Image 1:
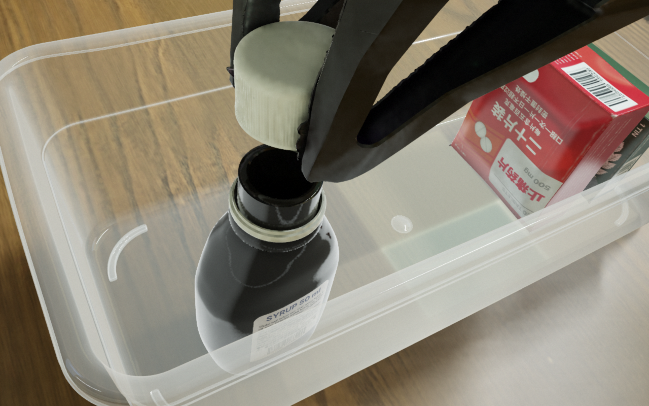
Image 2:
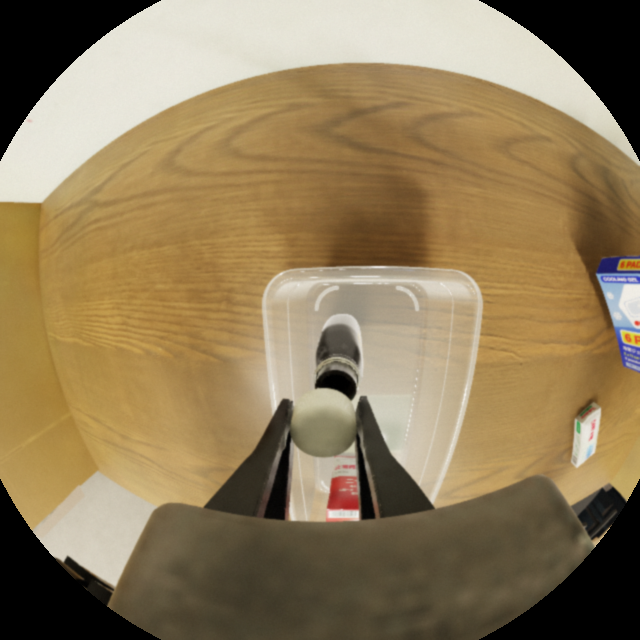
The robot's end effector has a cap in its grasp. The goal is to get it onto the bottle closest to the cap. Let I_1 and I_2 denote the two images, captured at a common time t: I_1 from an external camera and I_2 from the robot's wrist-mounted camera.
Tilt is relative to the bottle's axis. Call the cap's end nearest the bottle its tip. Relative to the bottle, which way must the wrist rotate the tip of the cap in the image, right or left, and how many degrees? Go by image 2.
Right, 5 degrees

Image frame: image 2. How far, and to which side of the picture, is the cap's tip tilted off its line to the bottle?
5° to the left

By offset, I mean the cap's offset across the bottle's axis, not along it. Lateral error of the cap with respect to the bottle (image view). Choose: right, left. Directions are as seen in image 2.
Left

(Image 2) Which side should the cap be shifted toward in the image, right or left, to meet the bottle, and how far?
Right, 3.3 mm

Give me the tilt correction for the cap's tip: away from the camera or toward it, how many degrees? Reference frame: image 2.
Toward the camera, 3°

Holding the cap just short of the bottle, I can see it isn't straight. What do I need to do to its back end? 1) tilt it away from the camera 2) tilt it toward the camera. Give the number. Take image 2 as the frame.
1
